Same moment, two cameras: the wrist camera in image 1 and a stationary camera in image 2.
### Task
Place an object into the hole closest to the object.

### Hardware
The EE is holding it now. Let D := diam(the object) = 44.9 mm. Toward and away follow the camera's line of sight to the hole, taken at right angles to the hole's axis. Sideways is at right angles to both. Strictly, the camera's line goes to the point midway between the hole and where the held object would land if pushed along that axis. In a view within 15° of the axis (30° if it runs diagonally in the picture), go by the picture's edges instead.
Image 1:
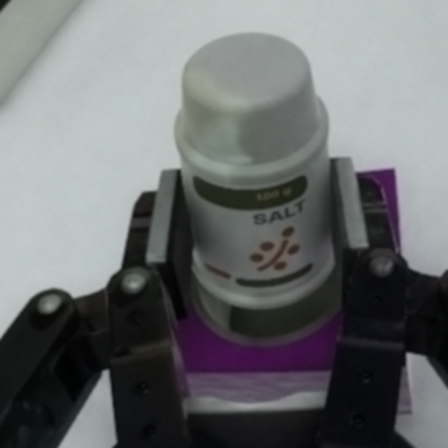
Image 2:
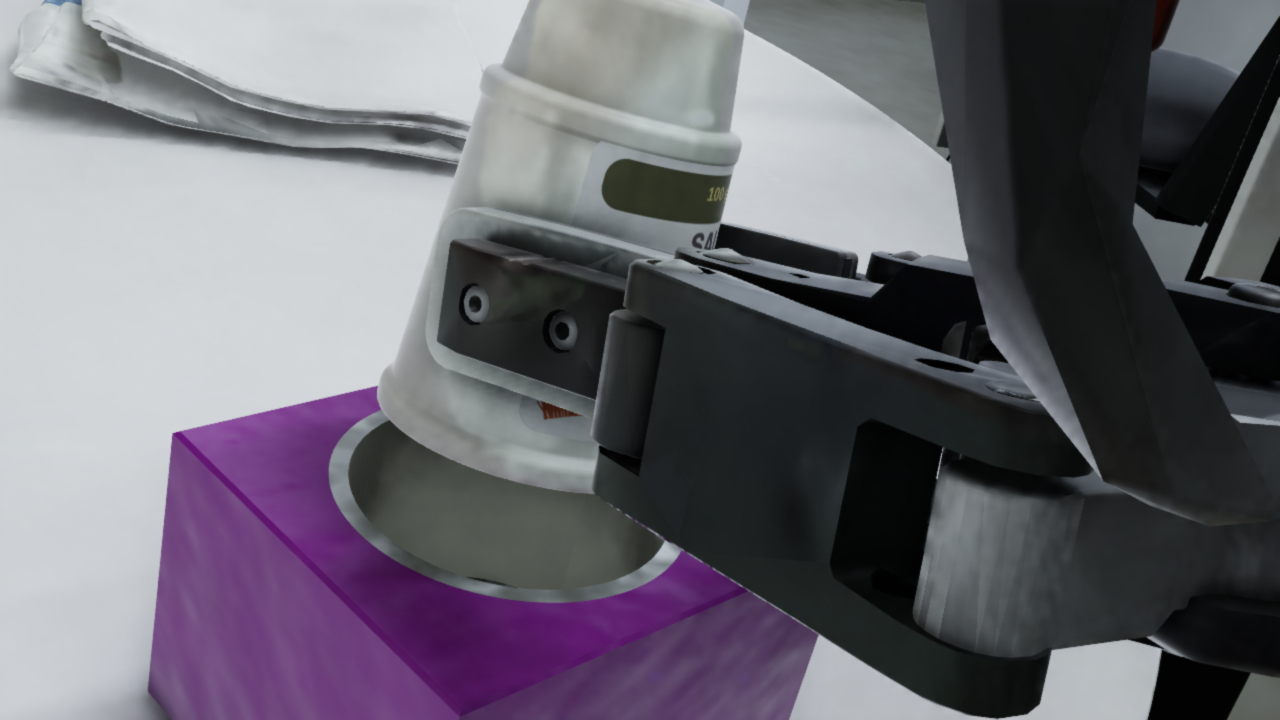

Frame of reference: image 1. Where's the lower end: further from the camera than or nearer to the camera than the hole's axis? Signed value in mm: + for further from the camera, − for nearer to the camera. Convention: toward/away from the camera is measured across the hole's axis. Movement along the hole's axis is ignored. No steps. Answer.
0.3

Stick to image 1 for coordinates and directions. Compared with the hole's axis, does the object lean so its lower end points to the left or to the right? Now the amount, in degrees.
12° left

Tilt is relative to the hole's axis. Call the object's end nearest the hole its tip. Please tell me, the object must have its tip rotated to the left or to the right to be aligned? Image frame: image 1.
To the right.

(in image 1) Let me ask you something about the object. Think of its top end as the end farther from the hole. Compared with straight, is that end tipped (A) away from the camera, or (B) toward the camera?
A
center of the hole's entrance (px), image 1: (271, 265)
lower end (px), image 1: (263, 248)
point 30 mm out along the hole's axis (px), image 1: (245, 211)
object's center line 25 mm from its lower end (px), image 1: (258, 191)
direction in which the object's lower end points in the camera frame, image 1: [0.08, 0.73, 0.68]
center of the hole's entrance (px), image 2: (511, 489)
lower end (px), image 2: (522, 434)
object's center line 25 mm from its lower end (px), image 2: (563, 276)
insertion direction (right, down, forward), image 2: [-0.22, 0.87, 0.45]
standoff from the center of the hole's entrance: 9.7 mm
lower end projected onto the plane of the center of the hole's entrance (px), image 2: (510, 487)
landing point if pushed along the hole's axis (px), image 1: (271, 264)
